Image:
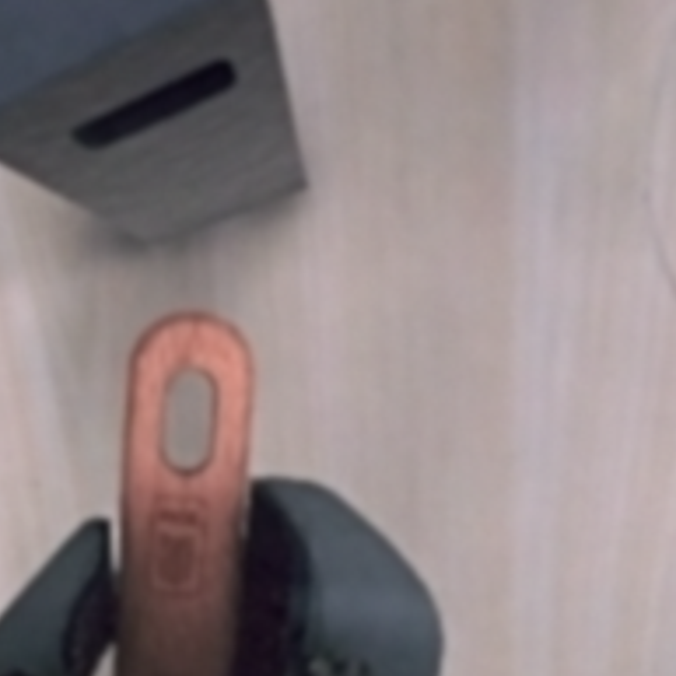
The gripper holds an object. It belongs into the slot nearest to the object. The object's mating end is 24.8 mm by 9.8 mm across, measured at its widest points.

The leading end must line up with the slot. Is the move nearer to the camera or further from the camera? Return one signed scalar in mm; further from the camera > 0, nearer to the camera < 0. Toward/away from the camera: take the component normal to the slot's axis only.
-15.0

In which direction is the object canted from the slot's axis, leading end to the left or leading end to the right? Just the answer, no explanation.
Right

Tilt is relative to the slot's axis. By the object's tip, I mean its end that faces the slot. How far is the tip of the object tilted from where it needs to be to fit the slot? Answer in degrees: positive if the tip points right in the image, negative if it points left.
+20°

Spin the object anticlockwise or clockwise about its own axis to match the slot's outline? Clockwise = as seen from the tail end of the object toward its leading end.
Anticlockwise

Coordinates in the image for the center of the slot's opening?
(153, 108)

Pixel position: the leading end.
(195, 313)

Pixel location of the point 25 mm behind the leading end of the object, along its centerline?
(186, 442)

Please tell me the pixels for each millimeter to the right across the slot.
6.3

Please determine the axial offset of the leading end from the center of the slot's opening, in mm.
31.1 mm

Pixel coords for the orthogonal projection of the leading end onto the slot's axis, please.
(205, 300)

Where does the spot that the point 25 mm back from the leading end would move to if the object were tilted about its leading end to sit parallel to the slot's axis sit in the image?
(229, 438)

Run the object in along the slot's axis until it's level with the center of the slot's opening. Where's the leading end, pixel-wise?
(149, 147)

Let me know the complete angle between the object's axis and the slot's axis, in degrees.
20°
